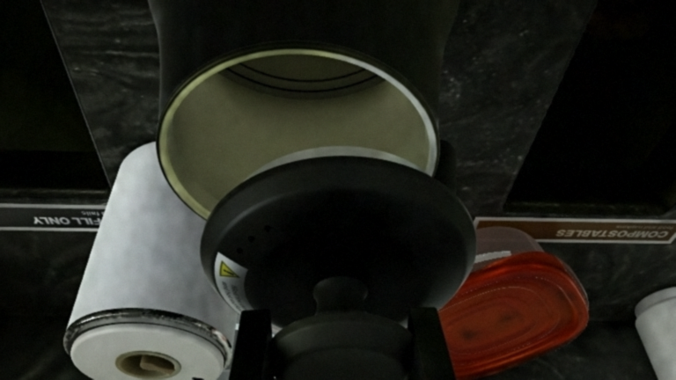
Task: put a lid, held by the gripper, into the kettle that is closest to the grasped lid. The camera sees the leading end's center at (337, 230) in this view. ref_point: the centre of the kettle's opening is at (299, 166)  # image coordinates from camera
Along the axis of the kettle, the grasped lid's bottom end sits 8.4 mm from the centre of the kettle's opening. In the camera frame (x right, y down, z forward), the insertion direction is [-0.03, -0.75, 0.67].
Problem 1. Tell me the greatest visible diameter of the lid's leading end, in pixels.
226 px
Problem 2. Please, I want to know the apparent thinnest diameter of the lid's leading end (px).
148 px
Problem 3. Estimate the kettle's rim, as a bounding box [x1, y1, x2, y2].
[167, 55, 431, 242]
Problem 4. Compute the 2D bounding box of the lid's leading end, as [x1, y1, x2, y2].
[224, 145, 450, 293]
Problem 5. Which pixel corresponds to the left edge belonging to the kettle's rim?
(167, 166)
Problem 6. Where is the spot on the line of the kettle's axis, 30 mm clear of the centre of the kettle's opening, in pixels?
(297, 250)
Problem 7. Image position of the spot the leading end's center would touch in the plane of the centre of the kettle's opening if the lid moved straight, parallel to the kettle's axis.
(337, 209)
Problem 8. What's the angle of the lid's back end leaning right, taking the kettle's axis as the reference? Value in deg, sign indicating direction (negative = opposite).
0
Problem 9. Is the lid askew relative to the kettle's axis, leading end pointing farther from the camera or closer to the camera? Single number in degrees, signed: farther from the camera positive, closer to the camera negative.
3
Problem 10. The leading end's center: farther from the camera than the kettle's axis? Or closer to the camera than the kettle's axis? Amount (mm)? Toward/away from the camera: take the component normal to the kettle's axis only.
farther, 19.7 mm
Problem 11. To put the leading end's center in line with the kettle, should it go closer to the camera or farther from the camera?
closer
